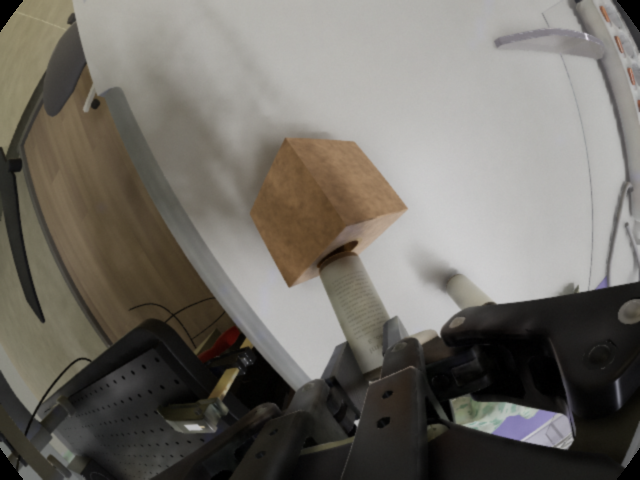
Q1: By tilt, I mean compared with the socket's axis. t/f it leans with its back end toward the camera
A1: true
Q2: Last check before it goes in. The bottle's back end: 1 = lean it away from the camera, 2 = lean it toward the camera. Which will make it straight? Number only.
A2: 1
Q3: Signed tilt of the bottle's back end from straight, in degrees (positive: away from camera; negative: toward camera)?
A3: -14°
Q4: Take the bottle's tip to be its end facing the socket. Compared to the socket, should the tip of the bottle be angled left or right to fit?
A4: Left.
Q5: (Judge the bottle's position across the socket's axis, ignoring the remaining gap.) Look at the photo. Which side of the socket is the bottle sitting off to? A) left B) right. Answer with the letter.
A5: A
